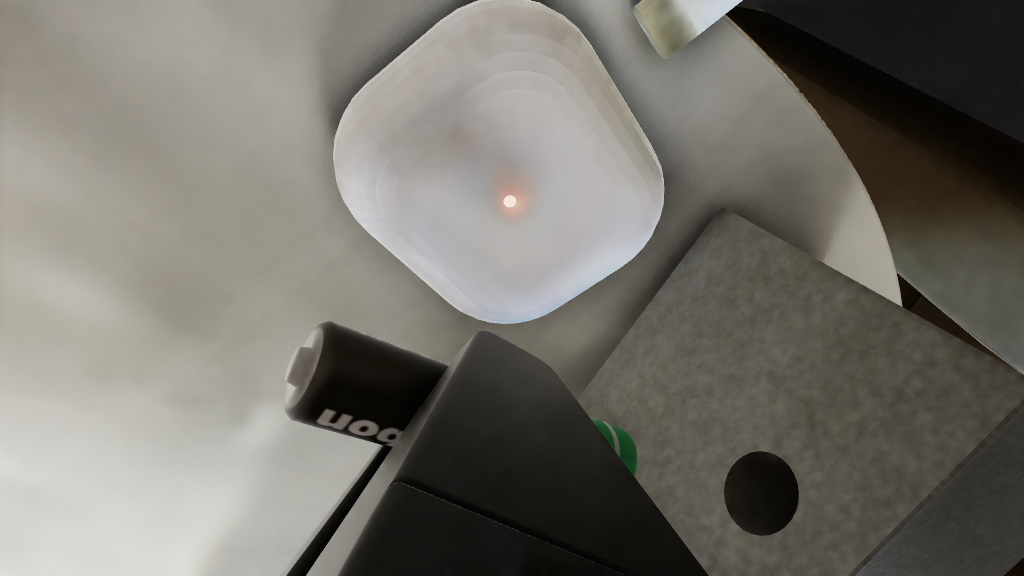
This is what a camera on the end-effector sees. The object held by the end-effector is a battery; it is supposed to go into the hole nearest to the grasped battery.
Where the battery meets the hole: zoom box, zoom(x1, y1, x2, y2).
zoom(500, 246, 830, 576)
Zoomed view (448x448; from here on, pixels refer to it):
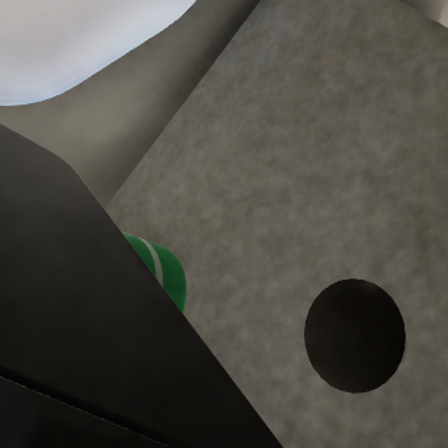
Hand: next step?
Move the battery 3 mm up in the image. Then push it straight in.
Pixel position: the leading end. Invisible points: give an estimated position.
(151, 297)
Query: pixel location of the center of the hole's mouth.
(352, 334)
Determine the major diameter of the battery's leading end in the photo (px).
106 px
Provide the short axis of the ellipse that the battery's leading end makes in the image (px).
74 px
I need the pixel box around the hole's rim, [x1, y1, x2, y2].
[304, 279, 405, 393]
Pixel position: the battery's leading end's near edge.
(188, 311)
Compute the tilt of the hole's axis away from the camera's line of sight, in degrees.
33 degrees
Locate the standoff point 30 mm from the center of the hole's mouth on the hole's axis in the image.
(179, 270)
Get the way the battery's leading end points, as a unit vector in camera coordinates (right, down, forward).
[0.79, 0.37, 0.49]
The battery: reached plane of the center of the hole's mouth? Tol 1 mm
no
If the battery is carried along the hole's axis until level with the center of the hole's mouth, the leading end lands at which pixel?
(339, 360)
